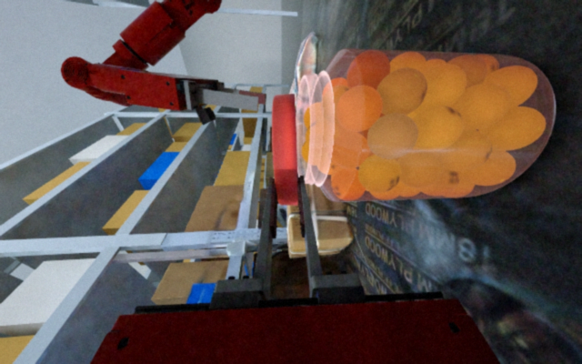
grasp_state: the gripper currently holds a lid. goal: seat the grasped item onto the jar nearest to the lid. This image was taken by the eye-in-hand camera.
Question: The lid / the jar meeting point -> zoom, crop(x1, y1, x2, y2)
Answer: crop(170, 30, 420, 280)
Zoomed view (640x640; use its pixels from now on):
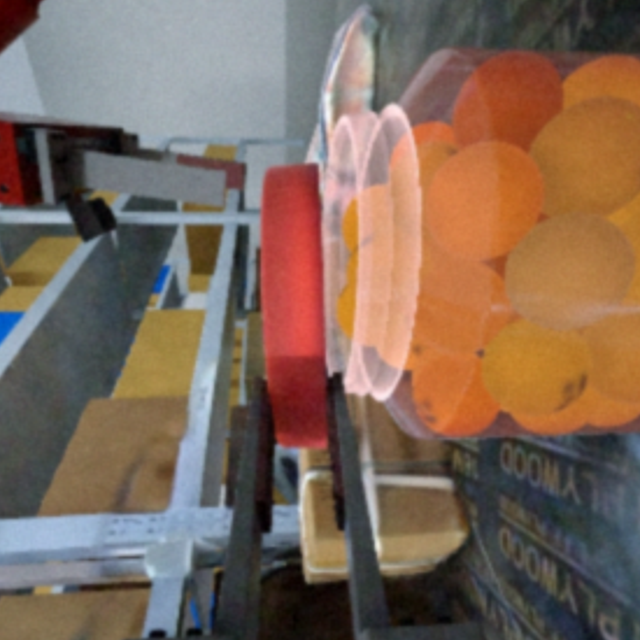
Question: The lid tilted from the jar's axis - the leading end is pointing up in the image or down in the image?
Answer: Up
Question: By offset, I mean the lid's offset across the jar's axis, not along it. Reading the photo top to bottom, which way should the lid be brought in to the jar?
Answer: Toward the top
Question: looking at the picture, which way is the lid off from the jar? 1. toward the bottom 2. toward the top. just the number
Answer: 1
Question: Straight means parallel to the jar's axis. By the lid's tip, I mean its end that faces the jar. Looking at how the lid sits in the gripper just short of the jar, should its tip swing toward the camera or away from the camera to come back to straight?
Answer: Its tip should swing 5° away from the camera.
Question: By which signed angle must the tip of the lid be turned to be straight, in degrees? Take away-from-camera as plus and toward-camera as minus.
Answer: +5°
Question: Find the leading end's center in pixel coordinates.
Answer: (321, 312)
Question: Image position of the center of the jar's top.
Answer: (335, 264)
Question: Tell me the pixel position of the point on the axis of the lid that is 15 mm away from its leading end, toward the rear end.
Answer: (289, 313)
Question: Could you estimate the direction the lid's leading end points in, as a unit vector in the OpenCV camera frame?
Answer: [1.00, -0.03, -0.01]
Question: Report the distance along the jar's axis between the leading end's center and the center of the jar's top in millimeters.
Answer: 7.2 mm
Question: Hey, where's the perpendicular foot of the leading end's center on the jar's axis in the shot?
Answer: (320, 264)
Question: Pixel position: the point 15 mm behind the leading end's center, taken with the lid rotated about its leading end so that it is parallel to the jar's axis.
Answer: (289, 312)
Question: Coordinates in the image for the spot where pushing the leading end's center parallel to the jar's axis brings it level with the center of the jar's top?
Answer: (336, 312)
